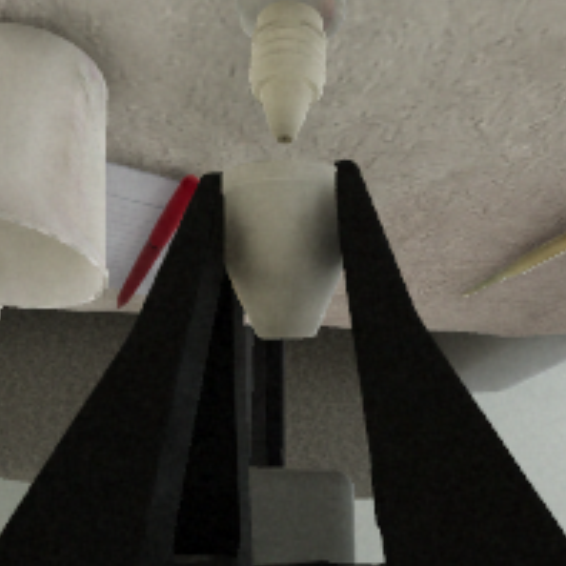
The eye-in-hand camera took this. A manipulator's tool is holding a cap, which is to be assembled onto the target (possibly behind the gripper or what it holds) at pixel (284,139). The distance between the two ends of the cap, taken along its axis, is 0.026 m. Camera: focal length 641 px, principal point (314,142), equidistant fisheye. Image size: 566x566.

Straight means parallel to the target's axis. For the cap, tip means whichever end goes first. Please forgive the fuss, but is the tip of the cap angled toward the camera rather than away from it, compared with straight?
Yes

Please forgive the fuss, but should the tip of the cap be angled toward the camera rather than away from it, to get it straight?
No

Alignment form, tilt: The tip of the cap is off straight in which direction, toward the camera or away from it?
The tip is off straight by 14° toward the camera.

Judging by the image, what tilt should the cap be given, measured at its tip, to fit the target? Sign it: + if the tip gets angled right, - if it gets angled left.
2°

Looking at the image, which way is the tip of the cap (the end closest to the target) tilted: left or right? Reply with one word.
left

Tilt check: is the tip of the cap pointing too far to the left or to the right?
left
